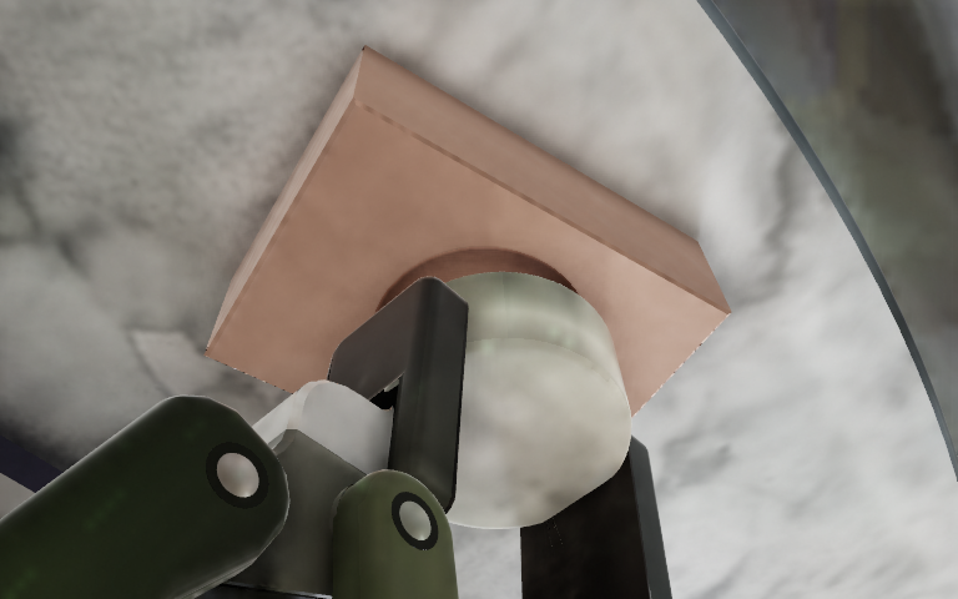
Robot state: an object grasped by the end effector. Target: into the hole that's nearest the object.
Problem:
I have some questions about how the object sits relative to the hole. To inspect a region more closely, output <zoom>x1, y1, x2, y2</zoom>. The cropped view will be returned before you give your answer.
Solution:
<zoom>280, 80, 730, 530</zoom>
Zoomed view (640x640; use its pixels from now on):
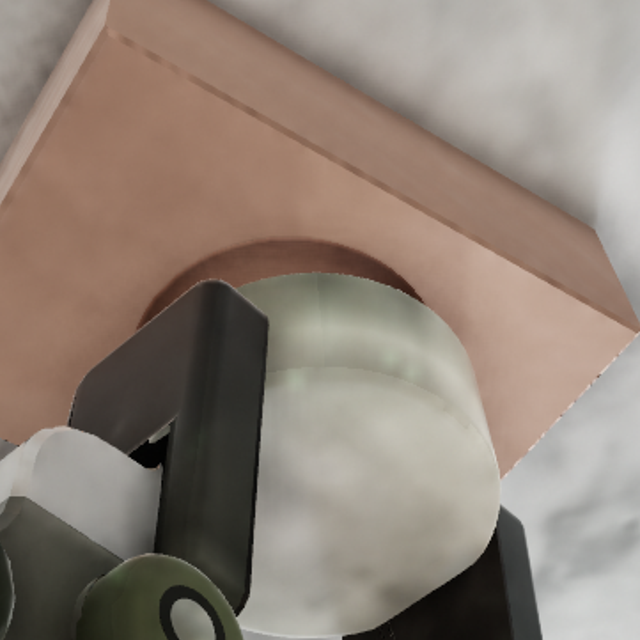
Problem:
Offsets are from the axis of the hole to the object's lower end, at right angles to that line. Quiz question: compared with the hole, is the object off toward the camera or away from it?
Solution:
Toward it
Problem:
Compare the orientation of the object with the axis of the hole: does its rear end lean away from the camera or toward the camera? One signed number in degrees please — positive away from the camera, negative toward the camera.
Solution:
1.1
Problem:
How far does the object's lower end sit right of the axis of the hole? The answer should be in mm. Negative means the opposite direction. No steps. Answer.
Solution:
2.3
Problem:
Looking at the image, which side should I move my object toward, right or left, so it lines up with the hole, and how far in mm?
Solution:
Left, 2.3 mm
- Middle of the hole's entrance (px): (285, 371)
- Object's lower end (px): (309, 412)
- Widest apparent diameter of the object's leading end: 337 px
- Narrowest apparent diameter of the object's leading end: 260 px
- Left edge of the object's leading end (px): (141, 424)
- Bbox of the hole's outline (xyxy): [129, 237, 440, 489]
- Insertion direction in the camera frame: [-0.04, -0.55, 0.83]
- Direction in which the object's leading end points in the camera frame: [-0.04, -0.57, 0.82]
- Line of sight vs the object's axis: 39.3°
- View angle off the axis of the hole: 36.3°
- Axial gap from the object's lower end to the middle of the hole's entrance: 13.9 mm
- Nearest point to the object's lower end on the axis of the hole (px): (290, 445)
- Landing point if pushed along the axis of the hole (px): (303, 340)
